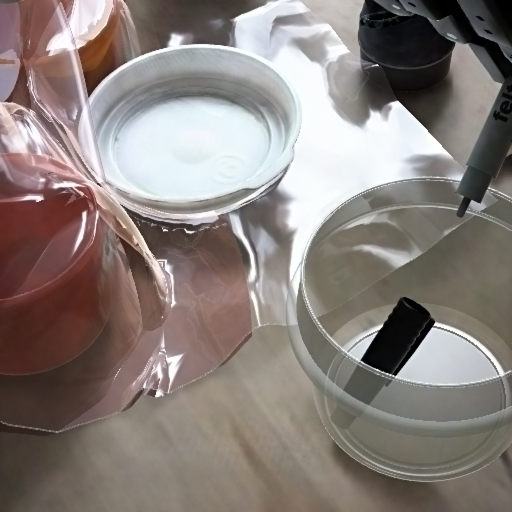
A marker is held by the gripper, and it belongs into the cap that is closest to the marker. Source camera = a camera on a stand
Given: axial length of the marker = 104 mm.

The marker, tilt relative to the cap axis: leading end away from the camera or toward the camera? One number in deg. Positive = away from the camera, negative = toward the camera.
-7
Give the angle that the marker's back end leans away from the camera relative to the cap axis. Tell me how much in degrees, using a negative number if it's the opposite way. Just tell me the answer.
7
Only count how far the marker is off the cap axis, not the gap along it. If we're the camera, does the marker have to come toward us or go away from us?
away from us
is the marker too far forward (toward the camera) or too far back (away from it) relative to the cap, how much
too far forward, 4.8 mm
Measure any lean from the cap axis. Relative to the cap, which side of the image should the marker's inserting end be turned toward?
Left
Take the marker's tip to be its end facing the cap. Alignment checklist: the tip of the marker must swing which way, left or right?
left
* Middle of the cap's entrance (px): (416, 306)
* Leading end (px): (458, 217)
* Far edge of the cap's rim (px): (418, 303)
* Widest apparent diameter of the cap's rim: 32 px
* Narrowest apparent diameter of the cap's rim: 7 px
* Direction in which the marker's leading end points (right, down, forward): [-0.41, 0.90, 0.11]
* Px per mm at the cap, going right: 2.9
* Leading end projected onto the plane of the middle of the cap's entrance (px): (403, 301)
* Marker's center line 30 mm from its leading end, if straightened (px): (509, 140)
